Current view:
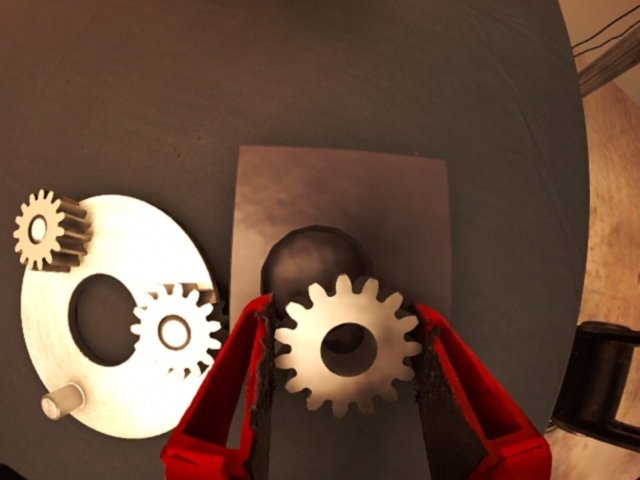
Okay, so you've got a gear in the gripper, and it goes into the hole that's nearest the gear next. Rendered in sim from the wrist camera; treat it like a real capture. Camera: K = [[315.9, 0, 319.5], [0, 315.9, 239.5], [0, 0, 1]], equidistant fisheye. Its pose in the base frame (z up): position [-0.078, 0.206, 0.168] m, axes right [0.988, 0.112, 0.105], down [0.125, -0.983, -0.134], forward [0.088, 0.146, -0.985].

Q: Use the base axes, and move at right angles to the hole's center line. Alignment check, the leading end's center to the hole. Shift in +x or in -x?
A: -x

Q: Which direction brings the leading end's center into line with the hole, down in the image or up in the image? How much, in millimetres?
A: Up, 18 mm

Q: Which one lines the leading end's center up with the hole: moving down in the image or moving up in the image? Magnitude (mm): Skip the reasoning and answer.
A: Up, 18 mm

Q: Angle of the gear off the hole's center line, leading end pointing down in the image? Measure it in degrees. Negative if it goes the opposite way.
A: -1

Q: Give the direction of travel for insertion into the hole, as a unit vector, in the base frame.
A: [0.00, 0.00, -1.00]

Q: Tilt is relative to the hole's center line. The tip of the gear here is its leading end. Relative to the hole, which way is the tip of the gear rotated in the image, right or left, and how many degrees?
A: Right, 6 degrees

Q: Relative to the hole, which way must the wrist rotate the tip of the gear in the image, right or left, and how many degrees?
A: Left, 6 degrees

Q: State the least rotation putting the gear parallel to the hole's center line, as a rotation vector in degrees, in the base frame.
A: [-2, 6, 0]
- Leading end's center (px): (342, 333)
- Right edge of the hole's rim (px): (376, 282)
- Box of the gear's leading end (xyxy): [283, 274, 401, 389]
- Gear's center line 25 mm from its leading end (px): (348, 350)
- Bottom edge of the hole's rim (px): (319, 341)
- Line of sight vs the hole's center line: 6°
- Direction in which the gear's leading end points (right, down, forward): [0.01, 0.11, 0.99]
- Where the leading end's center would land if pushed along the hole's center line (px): (336, 328)
